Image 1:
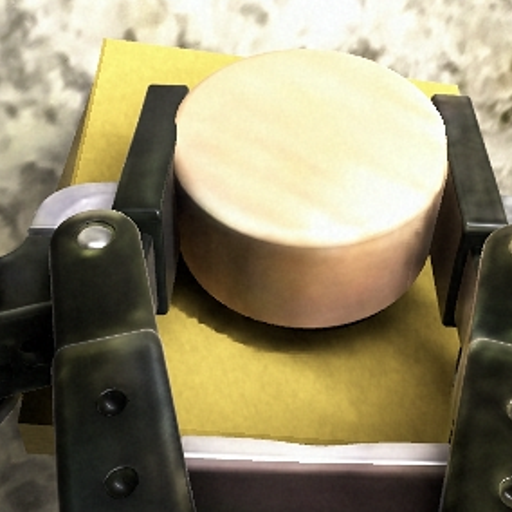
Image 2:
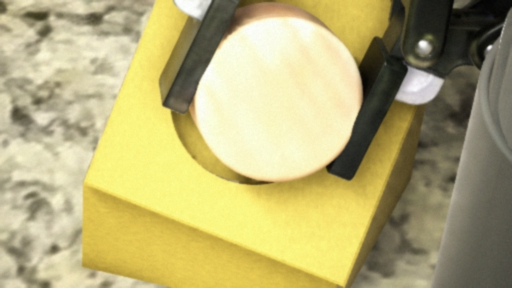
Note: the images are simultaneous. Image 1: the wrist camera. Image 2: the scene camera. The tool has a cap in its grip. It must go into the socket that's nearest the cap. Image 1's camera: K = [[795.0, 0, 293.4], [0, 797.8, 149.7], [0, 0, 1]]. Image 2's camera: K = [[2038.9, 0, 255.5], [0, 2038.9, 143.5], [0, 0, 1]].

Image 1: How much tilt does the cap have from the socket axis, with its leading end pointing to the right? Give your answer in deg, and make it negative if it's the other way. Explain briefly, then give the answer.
Leading end at [304, 222]
20 mm back along its center line: [308, 143]
If it were straight, that would be at [326, 159]
The difference has a component of 22.0 px to the left
At about 6.03 px/mm, that's 22.0 / 6.03 = 3.6 mm
Its back end leans asin(3.6 / 20) = 10° that way, so its leading end points to the right
Answer: 10
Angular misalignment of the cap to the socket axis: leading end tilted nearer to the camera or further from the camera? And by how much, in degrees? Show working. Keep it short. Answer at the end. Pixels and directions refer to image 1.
Leading end at [304, 222]
20 mm back along its center line: [308, 143]
If it were straight, that would be at [326, 159]
The difference has a component of 10.9 px further from the camera
At about 4.74 px/mm, that's 10.9 / 4.74 = 2.3 mm
Its back end leans asin(2.3 / 20) = 7° that way, so its leading end points nearer to the camera
Answer: 7° nearer
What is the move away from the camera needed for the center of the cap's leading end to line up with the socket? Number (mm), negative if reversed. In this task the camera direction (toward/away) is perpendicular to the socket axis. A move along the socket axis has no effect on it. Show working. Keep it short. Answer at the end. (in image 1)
Leading end at [304, 222], socket at [301, 214]
Gap along the axis ≈ 6.7 mm
Pushed straight in, it lands at [297, 240]
Its miss has a component of 25.5 px nearer to the camera
Scale that way ≈ 4.38 px/mm
Offset = 25.5 / 4.38 = 5.8 mm
Answer: 5.8
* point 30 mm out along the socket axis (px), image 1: [334, 119]
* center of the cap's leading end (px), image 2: [266, 82]
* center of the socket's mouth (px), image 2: [254, 100]
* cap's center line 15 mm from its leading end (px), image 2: [275, 94]
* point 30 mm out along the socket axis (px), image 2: [264, 103]
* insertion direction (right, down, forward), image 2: [-0.09, -0.05, 0.99]
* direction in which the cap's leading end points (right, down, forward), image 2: [-0.16, -0.25, 0.96]
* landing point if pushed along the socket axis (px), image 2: [264, 82]
